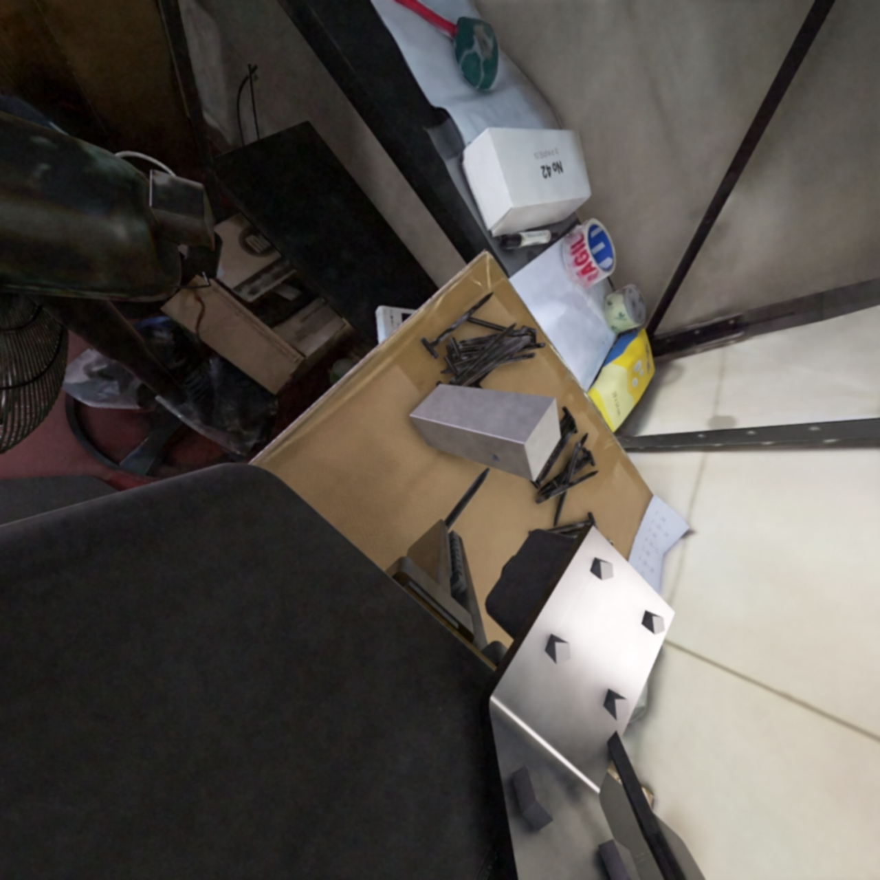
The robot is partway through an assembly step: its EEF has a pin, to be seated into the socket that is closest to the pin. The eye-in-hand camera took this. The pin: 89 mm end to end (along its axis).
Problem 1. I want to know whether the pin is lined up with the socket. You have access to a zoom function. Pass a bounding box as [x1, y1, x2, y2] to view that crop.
[440, 420, 540, 520]
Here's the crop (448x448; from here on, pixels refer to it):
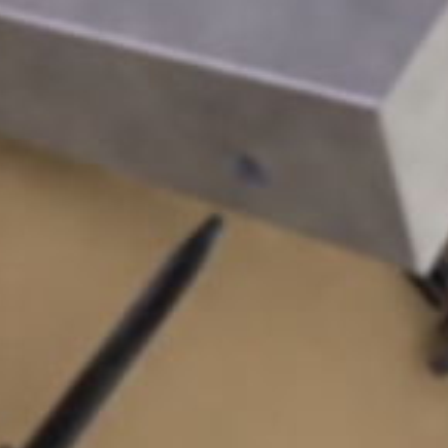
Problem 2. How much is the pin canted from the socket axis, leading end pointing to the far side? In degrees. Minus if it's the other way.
1
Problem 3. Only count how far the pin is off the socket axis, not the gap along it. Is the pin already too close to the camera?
No
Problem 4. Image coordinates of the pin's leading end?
(219, 216)
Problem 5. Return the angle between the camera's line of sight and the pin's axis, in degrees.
62 degrees
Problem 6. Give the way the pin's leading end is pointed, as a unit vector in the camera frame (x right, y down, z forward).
[0.61, -0.67, 0.43]
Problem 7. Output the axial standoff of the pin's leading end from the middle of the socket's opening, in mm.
5.9 mm
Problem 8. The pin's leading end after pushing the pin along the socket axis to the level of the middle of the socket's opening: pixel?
(241, 185)
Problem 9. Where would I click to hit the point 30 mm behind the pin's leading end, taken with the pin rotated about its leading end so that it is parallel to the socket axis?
(93, 394)
